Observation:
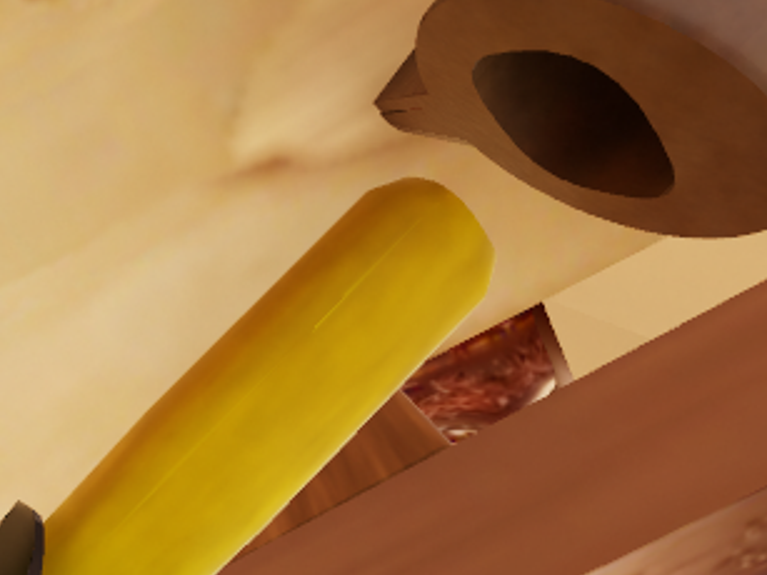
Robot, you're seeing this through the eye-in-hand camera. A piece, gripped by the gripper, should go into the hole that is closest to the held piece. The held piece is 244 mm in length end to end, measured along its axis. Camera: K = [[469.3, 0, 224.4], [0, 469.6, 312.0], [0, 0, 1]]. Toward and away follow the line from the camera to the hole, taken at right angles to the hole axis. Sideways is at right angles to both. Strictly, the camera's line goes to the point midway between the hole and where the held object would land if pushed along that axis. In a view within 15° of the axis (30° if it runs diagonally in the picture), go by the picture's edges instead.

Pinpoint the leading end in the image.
(453, 216)
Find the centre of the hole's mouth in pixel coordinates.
(565, 129)
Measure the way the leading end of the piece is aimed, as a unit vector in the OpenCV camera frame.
[0.69, -0.72, -0.08]
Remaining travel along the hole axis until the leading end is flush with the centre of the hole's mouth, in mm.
12.9 mm
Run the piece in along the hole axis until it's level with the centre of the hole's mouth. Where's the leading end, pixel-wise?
(515, 142)
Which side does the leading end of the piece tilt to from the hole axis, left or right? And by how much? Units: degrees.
right, 4°
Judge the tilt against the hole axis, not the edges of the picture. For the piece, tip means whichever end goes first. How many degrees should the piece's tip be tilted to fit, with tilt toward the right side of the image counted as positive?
-4°
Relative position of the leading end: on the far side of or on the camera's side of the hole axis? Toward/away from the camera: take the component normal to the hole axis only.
far side
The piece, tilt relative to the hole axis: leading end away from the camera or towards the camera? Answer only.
away
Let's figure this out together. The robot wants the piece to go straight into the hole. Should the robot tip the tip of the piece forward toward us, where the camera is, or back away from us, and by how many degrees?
Forward toward us, 8 degrees.
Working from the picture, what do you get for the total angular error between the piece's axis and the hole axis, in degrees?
9°
